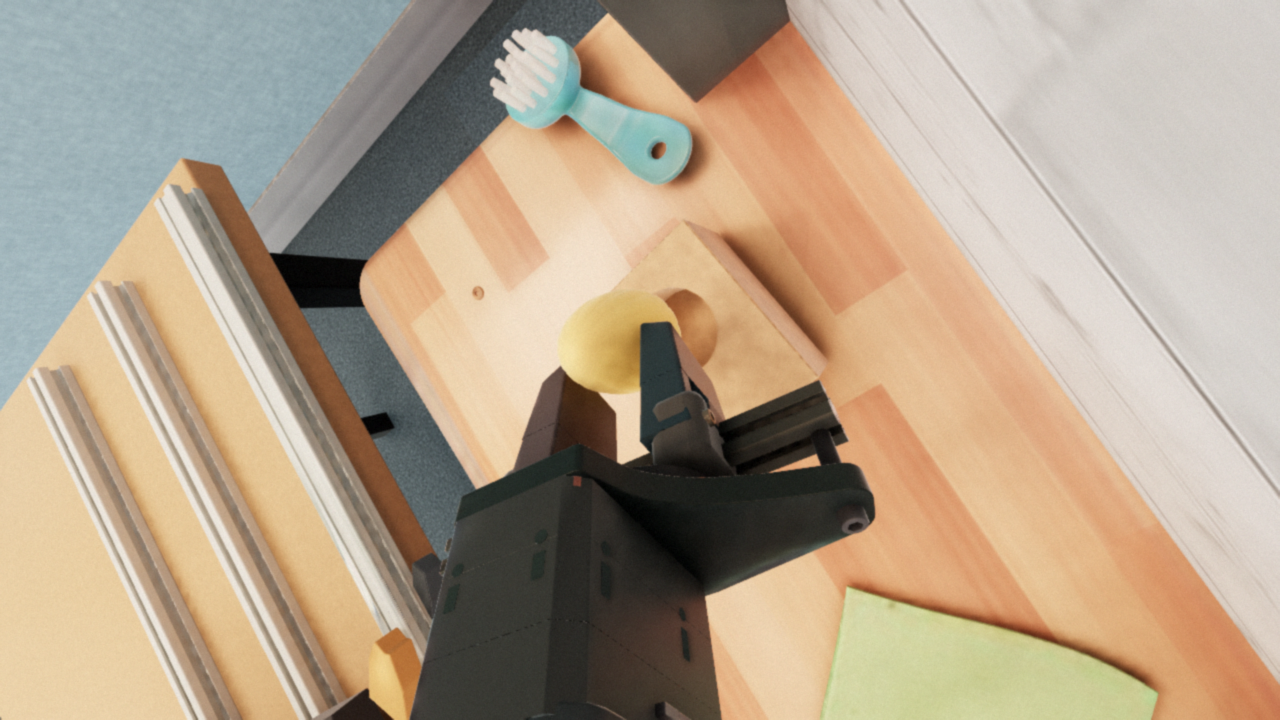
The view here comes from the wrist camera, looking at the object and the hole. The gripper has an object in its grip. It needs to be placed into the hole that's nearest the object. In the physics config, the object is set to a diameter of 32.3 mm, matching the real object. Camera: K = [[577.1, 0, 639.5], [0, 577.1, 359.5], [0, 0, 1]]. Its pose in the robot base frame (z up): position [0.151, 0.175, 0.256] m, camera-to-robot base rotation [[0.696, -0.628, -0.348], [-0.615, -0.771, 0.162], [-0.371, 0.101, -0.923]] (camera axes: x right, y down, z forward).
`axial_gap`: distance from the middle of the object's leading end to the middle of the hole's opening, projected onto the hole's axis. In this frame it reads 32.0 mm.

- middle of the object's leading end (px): (632, 340)
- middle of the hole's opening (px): (673, 333)
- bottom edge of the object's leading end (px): (641, 390)
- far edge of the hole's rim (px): (631, 340)
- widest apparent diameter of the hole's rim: 91 px
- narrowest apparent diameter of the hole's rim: 85 px
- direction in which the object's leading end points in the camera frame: [0.32, -0.09, 0.94]
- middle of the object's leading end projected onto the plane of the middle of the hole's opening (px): (665, 334)
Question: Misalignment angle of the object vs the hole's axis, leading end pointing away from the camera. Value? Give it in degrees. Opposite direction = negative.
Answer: +3
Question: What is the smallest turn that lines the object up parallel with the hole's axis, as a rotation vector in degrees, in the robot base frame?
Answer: [-2, -3, 0]
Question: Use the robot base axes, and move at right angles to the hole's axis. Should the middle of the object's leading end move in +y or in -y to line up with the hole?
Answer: -y
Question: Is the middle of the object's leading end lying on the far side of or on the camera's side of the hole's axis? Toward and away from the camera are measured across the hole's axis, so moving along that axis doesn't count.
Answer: far side
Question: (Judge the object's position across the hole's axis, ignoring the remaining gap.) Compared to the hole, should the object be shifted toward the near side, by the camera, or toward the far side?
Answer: Toward the near side, 3.0 mm.
